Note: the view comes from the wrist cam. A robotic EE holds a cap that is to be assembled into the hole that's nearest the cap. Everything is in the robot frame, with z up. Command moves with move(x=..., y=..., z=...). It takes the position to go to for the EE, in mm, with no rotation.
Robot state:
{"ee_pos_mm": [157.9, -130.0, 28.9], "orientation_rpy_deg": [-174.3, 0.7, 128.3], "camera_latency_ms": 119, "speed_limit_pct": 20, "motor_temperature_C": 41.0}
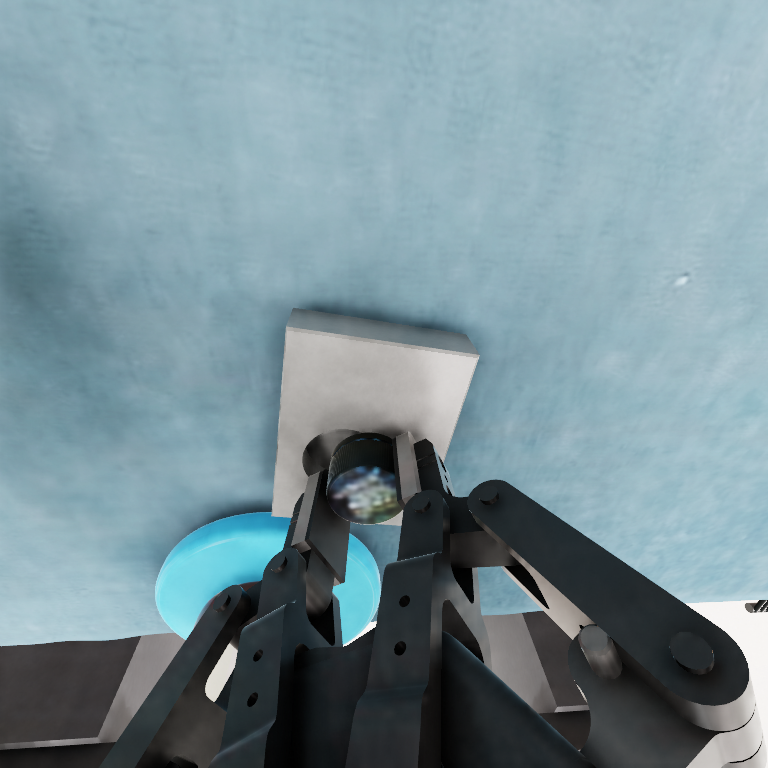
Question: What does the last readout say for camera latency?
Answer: 119 ms
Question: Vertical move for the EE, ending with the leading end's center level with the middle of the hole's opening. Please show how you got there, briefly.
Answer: Now at [157.9, -130.0, 28.9]
Move by [0.0, 0.0, -0.5]
x: 157.9 + 0.0 = 157.9
y: -130.0 + 0.0 = -130.0
z: 28.9 - 0.5 = 28.4
=> move(x=157.9, y=-130.0, z=28.4)
